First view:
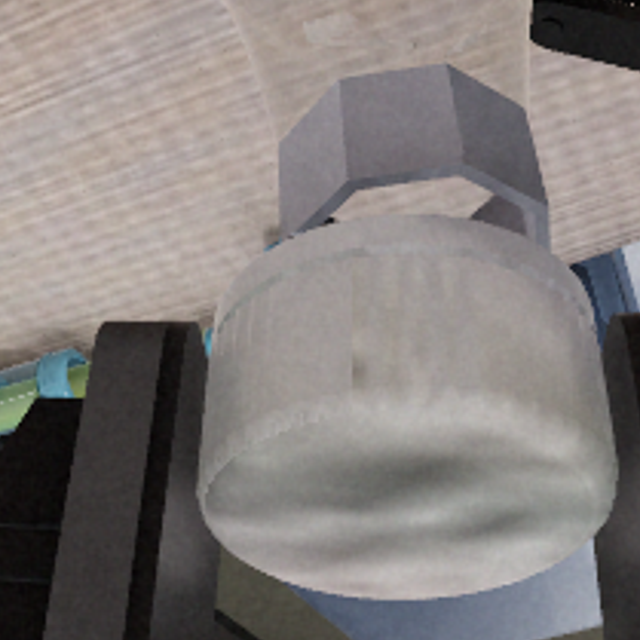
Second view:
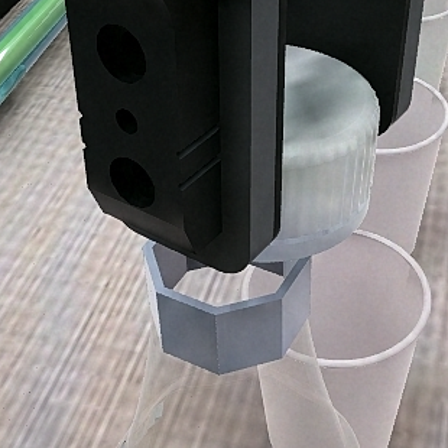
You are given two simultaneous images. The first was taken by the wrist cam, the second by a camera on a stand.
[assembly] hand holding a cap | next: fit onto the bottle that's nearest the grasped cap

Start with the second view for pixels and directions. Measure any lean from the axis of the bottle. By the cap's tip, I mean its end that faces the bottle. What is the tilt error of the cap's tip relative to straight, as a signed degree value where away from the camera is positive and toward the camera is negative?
-3°
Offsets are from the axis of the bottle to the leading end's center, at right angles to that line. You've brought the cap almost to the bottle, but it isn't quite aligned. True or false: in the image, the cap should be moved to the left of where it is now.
True
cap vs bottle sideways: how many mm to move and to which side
5.7 mm, left
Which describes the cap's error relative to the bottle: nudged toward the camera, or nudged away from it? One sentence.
It's nudged toward the camera.
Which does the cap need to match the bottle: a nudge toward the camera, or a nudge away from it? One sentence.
It needs a nudge away from the camera.
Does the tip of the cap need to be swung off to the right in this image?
Yes.
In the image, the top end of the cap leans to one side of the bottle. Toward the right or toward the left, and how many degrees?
Toward the right, 2°
